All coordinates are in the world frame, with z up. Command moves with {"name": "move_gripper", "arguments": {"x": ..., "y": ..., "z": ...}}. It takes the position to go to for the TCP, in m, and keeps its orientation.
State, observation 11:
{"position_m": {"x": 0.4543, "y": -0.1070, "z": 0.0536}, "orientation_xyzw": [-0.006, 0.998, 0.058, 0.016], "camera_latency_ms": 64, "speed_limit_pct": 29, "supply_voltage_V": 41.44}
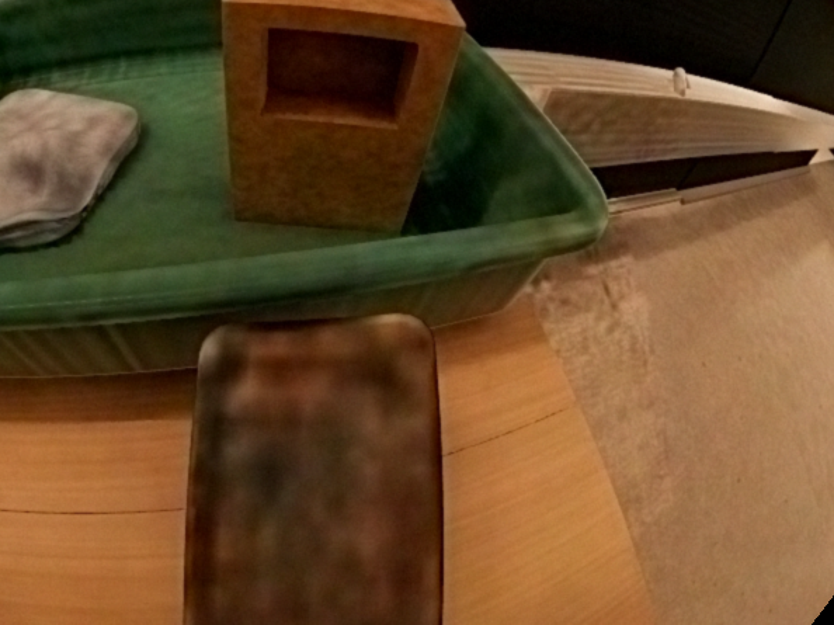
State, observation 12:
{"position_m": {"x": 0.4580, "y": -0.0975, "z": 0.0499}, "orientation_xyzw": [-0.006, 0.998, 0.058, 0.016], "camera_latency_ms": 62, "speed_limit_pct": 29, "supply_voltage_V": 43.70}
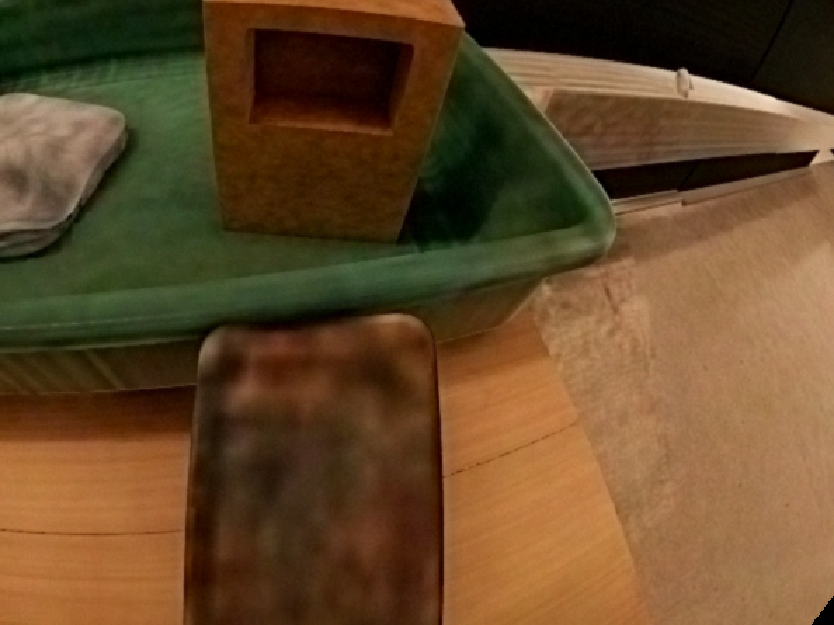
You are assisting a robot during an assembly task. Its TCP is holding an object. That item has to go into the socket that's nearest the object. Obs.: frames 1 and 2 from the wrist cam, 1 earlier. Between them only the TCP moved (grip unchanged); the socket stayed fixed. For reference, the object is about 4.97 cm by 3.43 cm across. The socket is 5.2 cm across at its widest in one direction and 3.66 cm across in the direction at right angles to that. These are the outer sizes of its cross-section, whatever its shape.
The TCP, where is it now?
{"x": 0.4580, "y": -0.0975, "z": 0.0499}

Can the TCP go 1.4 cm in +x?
{"name": "move_gripper", "arguments": {"x": 0.4720, "y": -0.0975, "z": 0.0499}}
